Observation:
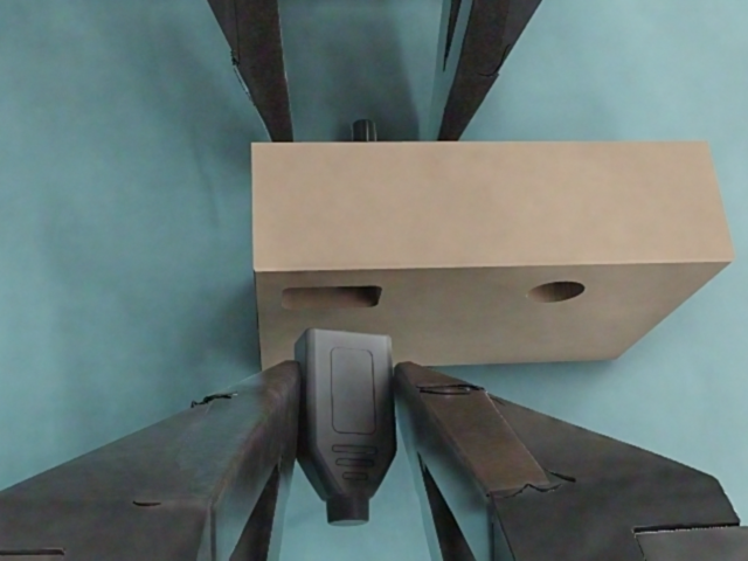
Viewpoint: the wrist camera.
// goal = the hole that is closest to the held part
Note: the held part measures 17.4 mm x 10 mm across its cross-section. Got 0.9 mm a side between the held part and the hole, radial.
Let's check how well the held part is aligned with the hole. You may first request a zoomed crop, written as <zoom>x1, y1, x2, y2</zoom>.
<zoom>150, 141, 570, 561</zoom>
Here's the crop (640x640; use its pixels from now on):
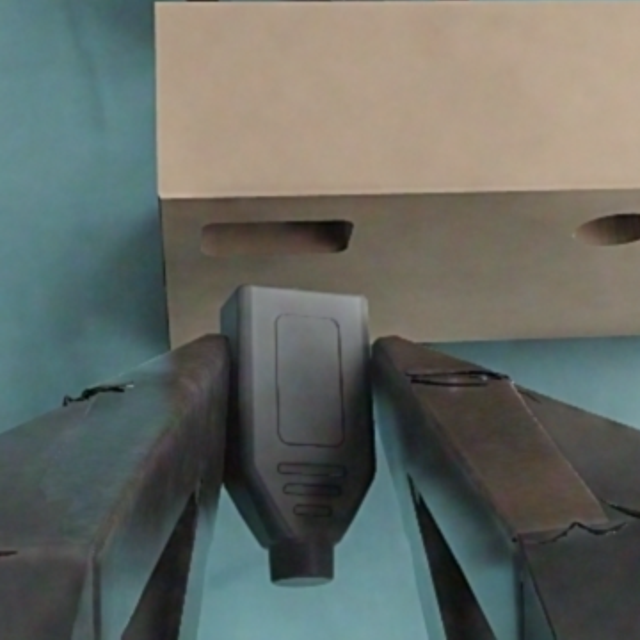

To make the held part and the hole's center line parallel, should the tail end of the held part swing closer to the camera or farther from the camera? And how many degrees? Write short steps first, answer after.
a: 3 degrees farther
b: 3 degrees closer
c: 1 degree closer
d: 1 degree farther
Leading end at (293, 299)
30 mm back along its center line: (300, 538)
If it were straight, that would be at (306, 539)
The difference has a component of 1.8 px closer to the camera
At about 1.28 px/mm, that's 1.8 / 1.28 = 1.4 mm
Its tail end leans asin(1.4 / 30) = 3° that way, so its leading end points farther from the camera
=> a

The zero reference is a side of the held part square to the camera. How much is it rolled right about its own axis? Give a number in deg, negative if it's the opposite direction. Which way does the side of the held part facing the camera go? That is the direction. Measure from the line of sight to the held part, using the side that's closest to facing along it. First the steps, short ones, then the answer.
Across its leading end, its midline runs from (227, 293) to (356, 305)
Square to the camera, that would run from (224, 301) to (361, 296)
So it's rolled about 20° right
=> 20

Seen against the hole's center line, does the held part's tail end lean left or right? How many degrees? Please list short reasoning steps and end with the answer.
Leading end at (293, 299)
30 mm back along its center line: (300, 538)
If it were straight, that would be at (306, 539)
The difference has a component of 5.2 px left
At about 8.47 px/mm, that's 5.2 / 8.47 = 0.6 mm
Its tail end leans asin(0.6 / 30) = 1° that way, so its leading end points right
=> 1 degree left

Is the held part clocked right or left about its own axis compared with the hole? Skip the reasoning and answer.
Right

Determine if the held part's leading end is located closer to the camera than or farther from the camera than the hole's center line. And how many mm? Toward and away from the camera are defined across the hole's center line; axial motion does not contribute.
0.5 mm farther

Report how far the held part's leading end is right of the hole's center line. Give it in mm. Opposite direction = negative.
1.7

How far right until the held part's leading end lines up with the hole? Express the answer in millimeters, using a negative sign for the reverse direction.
-1.7

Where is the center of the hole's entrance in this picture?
(276, 238)

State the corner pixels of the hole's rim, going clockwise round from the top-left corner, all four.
(201, 223), (355, 219), (346, 252), (201, 256)

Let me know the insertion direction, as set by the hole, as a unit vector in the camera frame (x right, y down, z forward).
[-0.06, -0.92, 0.38]

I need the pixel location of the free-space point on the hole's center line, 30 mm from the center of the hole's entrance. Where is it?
(288, 471)

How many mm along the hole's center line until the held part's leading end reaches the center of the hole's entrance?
8.2 mm

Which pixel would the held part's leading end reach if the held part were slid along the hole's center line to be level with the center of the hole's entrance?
(289, 239)
